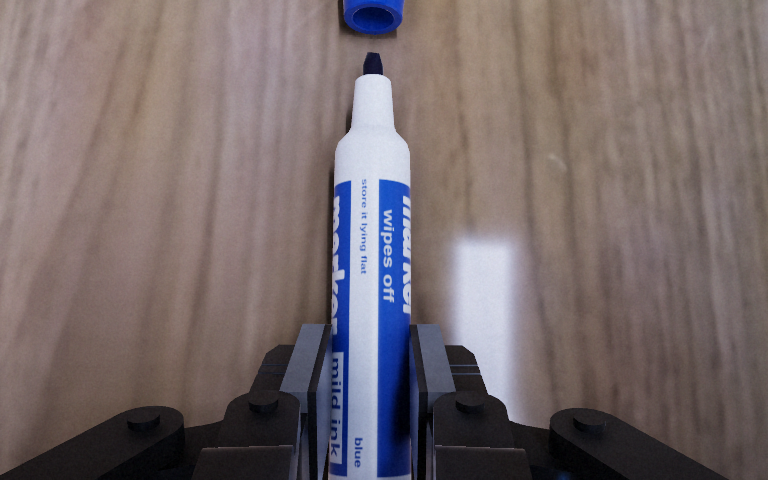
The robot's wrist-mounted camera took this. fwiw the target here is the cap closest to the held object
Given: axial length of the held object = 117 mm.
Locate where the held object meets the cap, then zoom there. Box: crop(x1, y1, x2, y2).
crop(260, 0, 490, 230)
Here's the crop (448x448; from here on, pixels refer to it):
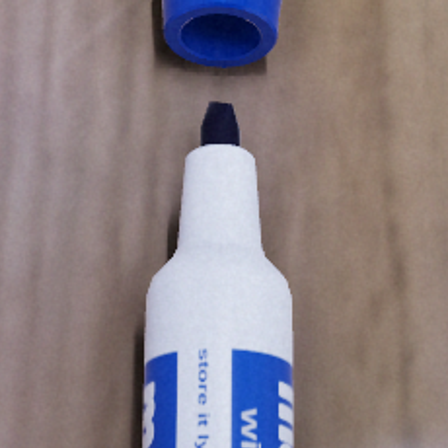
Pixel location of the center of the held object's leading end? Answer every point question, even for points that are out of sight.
[216, 97]
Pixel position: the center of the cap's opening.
[220, 38]
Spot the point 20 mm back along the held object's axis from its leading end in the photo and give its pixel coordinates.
[215, 245]
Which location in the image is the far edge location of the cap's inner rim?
[219, 59]
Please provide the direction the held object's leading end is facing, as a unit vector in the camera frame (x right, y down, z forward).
[0.00, -0.98, 0.20]
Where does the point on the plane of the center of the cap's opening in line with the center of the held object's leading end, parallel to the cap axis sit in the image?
[219, 18]
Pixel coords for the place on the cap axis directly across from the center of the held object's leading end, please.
[217, 115]
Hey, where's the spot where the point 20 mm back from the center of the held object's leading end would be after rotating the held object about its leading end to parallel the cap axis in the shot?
[211, 242]
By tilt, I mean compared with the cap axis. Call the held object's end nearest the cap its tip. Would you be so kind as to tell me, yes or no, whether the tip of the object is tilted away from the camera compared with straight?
No
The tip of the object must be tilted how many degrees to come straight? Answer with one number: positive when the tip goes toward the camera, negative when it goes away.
-3°
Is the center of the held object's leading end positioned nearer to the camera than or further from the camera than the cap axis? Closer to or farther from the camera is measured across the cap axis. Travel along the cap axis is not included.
nearer
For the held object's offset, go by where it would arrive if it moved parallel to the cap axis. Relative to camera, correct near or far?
Far
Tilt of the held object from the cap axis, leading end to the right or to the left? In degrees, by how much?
1° left
